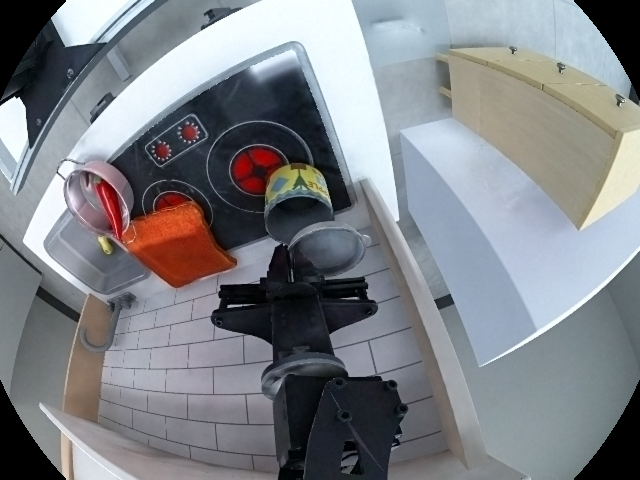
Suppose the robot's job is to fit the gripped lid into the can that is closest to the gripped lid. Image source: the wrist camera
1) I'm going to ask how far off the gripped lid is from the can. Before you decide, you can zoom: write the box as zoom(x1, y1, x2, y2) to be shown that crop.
zoom(220, 150, 400, 330)
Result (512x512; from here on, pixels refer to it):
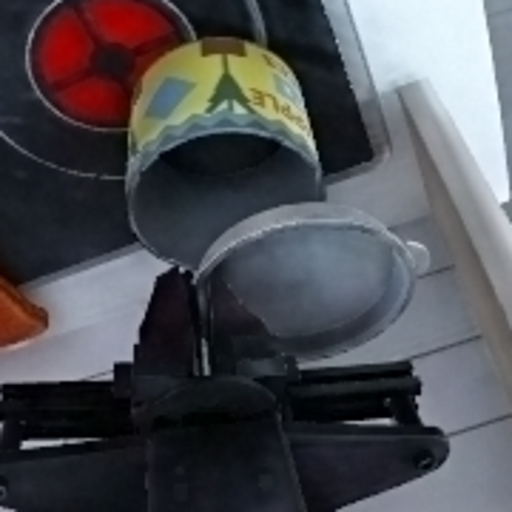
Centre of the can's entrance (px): (226, 207)
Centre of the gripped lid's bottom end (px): (299, 274)
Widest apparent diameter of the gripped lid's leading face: 202 px
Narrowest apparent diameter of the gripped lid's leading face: 127 px
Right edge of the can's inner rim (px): (320, 193)
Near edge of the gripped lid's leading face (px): (292, 203)
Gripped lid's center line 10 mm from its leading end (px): (304, 302)
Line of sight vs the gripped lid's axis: 51 degrees
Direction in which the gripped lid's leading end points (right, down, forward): [-0.13, -0.75, 0.65]
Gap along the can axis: 29 mm
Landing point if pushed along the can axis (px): (285, 205)
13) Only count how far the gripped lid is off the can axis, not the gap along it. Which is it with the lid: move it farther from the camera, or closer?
Move it closer to the camera, 3 mm.
